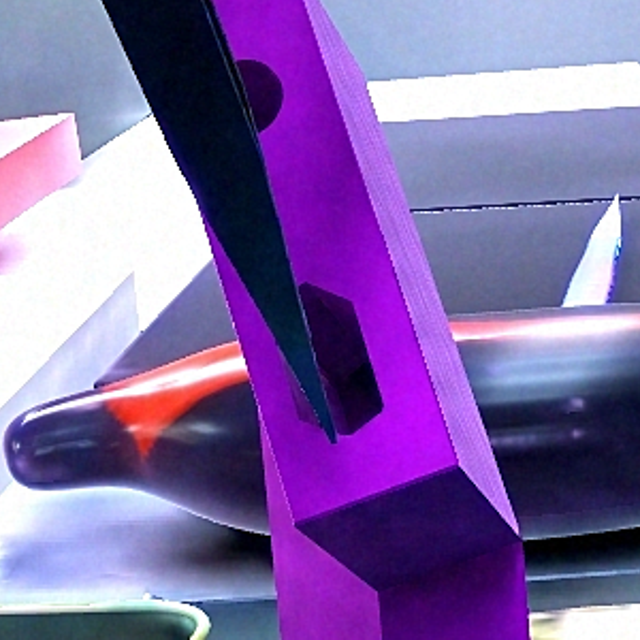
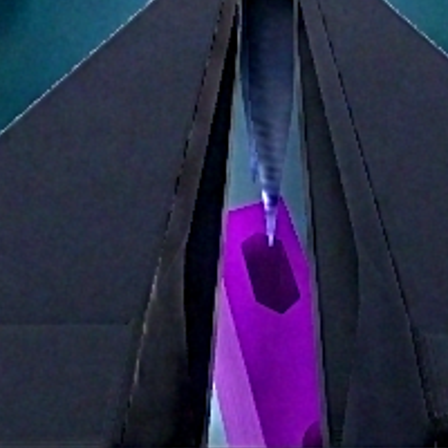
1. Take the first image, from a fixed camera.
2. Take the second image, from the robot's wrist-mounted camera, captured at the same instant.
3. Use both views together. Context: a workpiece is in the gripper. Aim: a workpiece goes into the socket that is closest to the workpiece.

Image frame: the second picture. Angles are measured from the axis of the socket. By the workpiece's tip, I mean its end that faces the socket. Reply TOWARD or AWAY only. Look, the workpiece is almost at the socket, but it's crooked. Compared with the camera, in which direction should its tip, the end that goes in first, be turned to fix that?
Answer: TOWARD
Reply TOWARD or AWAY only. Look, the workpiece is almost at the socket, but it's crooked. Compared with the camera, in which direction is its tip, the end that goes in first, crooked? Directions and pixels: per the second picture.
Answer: AWAY
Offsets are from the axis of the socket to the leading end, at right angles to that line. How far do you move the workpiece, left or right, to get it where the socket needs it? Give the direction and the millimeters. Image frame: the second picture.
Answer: 2.2 mm right
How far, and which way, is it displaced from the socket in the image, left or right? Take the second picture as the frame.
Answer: 2.2 mm left
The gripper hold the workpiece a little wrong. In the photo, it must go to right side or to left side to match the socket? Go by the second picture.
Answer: Right side
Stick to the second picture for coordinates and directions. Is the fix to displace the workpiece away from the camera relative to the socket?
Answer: No
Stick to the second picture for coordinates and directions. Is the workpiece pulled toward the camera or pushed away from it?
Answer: pushed
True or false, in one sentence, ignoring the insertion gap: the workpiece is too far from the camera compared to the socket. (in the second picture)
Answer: True, it is too far from the camera.
